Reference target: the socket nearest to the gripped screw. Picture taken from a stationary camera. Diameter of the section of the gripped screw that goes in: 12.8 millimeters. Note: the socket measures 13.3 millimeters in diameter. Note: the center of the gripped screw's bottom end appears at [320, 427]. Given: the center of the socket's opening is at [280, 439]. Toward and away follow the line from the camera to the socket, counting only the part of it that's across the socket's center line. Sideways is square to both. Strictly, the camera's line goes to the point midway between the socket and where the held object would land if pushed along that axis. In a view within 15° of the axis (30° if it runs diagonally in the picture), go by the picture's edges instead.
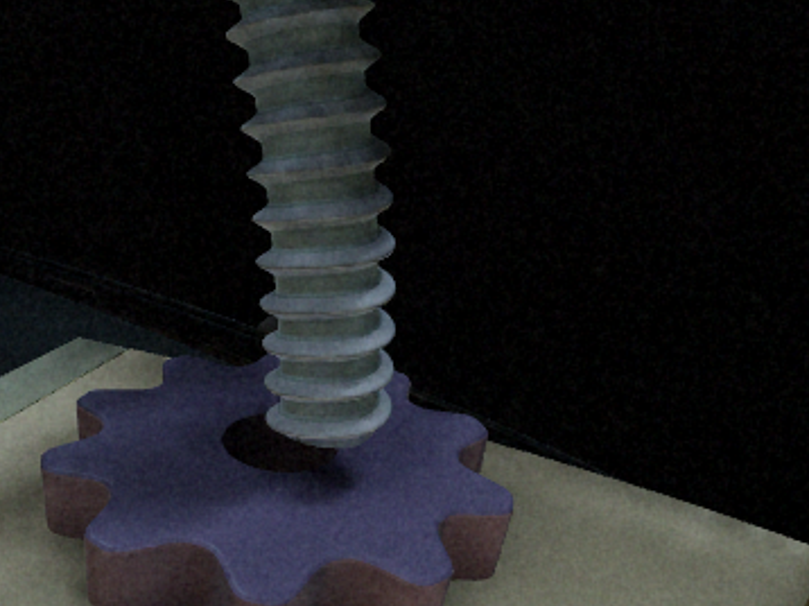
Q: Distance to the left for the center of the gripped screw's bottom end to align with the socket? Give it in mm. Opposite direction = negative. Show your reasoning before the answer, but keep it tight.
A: Bottom at [320, 427], socket at [280, 439]
Gap along the axis ≈ 5.7 mm
Pushed straight in, it lands at [315, 477]
Its miss has a component of 37.8 px to the right
Scale that way ≈ 9.07 px/mm
Offset = 37.8 / 9.07 = 4.2 mm
Final answer: 4.2
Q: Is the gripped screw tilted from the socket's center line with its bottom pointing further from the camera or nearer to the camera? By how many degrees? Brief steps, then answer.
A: If it were straight, the gripped screw would be seen about 62° from end-on
It's seen about 59° from end-on
Its upper end leans 62 - 59 = 3° nearer to the camera, so its bottom points further from the camera
Final answer: Further, 3 deg
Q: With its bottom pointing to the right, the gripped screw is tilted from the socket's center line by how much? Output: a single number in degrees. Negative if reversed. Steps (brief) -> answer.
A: Bottom at [320, 427]
30 mm back along its center line: [304, 114]
If it were straight, that would be at [329, 112]
The difference has a component of 25.1 px to the left
At about 11.55 px/mm, that's 25.1 / 11.55 = 2.2 mm
Its upper end leans asin(2.2 / 30) = 4° that way, so its bottom points to the right
Final answer: 4
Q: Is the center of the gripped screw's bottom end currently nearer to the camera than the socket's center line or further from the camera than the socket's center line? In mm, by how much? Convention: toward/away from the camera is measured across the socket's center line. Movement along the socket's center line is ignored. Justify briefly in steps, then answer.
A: Bottom at [320, 427], socket at [280, 439]
Gap along the axis ≈ 5.7 mm
Pushed straight in, it lands at [315, 477]
Its miss has a component of 34.3 px nearer to the camera
Scale that way ≈ 4.75 px/mm
Offset = 34.3 / 4.75 = 7.2 mm
Final answer: Nearer, 7.2 mm
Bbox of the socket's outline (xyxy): [222, 412, 337, 471]
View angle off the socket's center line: 61 deg
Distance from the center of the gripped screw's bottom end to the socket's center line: 8.3 mm
